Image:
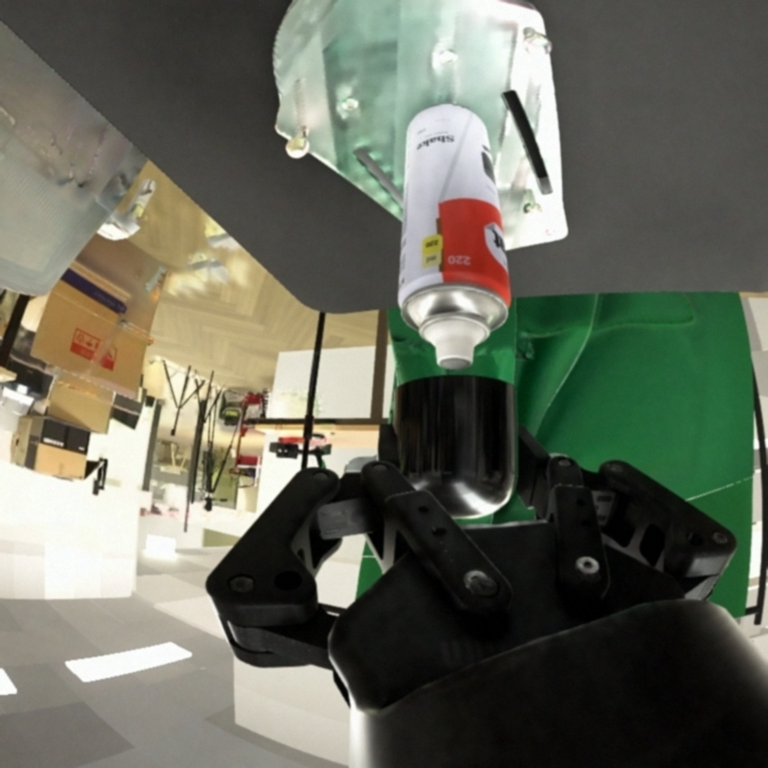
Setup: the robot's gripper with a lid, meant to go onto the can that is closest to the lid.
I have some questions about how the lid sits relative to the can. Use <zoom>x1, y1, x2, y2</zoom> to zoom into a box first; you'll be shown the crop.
<zoom>310, 320, 530, 540</zoom>
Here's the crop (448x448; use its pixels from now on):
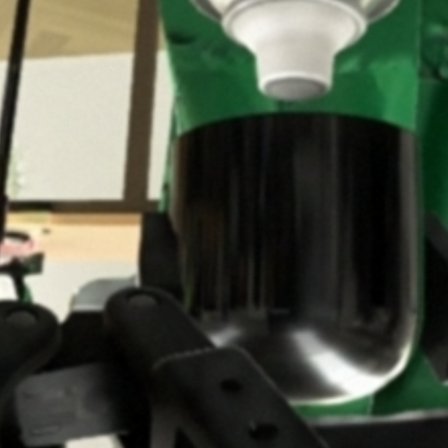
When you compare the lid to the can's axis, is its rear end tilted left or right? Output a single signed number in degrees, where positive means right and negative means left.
1
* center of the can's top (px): (294,90)
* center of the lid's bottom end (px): (296,150)
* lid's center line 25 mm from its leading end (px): (296,267)
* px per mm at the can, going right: 4.6
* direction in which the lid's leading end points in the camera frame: [0.04, -0.96, 0.29]
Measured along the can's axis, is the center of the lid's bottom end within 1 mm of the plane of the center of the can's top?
no
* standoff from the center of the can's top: 13 mm
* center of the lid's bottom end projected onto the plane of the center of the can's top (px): (296,94)
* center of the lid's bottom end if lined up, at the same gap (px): (294,146)
